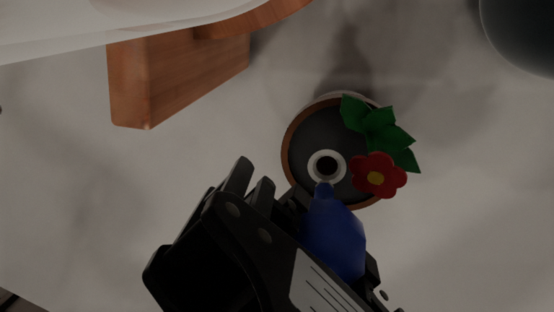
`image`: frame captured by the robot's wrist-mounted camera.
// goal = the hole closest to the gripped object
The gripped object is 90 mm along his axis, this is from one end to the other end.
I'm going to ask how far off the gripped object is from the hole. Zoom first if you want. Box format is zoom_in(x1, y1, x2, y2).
zoom_in(270, 120, 380, 230)
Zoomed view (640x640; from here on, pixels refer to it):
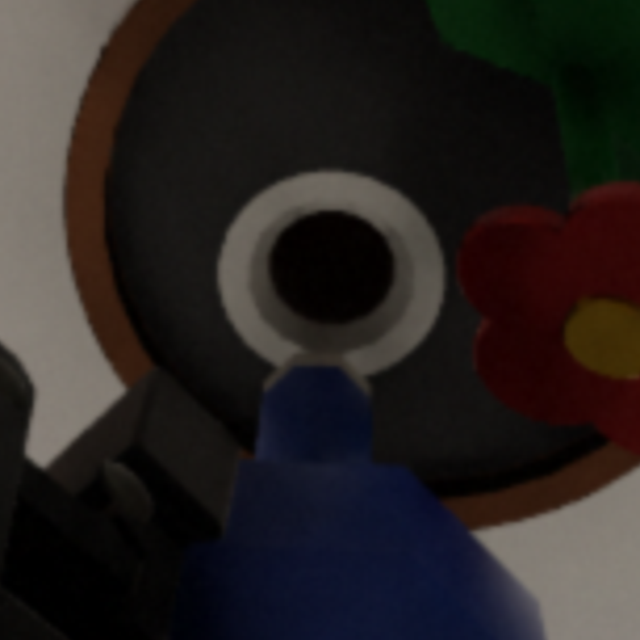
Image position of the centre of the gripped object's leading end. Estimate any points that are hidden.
(317, 394)
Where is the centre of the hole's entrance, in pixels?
(330, 277)
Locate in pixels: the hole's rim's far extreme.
(324, 347)
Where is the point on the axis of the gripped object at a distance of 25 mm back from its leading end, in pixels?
(312, 481)
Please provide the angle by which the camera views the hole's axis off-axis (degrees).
23
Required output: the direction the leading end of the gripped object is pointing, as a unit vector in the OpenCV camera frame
[0.13, -0.23, 0.97]
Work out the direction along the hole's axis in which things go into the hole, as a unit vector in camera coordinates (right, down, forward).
[0.15, -0.36, 0.92]
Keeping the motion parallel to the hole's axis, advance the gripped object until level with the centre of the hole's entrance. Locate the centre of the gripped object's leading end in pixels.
(319, 367)
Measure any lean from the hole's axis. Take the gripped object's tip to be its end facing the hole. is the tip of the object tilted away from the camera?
yes
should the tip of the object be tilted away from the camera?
no
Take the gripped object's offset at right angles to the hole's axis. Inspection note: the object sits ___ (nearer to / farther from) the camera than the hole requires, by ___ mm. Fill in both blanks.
Farther from, 9.7 mm
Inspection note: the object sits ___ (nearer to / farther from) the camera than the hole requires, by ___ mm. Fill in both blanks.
Farther from, 9.7 mm
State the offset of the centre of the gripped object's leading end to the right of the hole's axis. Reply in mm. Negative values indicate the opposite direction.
-0.3
